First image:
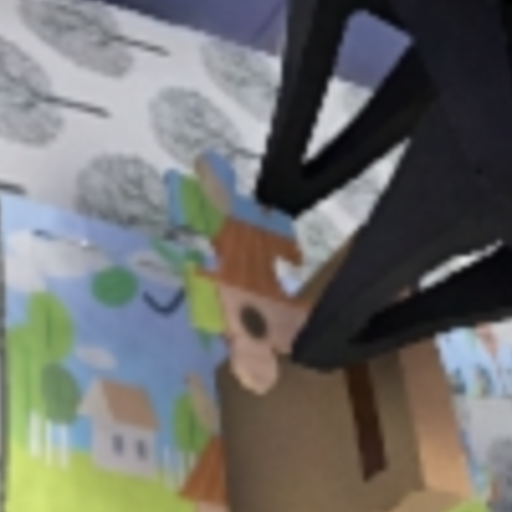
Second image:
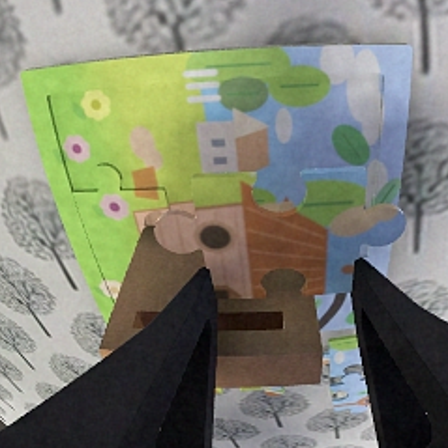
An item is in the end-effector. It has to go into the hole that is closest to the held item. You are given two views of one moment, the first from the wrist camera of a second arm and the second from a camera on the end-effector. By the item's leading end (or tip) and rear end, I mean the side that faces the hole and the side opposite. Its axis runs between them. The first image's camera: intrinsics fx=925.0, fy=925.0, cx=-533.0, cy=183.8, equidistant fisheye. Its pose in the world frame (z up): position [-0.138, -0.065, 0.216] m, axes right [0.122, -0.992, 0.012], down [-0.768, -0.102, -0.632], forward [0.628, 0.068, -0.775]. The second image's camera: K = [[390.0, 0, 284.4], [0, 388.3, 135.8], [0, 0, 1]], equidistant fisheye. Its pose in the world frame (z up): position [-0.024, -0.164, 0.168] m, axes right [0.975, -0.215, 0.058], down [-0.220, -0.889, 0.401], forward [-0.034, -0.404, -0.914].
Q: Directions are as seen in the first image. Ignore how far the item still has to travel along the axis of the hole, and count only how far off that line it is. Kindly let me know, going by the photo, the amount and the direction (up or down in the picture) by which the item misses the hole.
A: Up, 17 mm
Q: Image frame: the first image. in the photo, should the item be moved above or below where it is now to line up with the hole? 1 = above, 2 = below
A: 2
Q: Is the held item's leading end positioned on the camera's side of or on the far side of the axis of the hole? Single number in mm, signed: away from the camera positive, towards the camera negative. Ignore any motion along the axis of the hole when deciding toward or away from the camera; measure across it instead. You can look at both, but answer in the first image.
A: 18
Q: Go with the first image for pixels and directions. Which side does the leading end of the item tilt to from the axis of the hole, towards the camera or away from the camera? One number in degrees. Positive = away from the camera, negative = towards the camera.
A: 0
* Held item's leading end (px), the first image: (307, 284)
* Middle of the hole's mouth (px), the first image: (358, 379)
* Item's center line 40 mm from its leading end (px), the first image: (186, 242)
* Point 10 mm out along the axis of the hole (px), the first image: (331, 371)
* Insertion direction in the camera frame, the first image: [0.95, 0.25, -0.19]
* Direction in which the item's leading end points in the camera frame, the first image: [0.95, 0.26, -0.18]
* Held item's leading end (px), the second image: (283, 295)
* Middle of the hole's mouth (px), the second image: (206, 321)
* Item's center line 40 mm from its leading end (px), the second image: (281, 180)
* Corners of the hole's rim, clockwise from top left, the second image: (137, 310), (282, 310), (283, 329), (132, 328)
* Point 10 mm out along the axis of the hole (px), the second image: (201, 300)
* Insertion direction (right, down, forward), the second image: [0.01, 0.92, 0.40]
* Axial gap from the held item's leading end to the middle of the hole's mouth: 10 mm
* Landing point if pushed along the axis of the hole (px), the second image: (284, 317)
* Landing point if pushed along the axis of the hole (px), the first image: (334, 294)
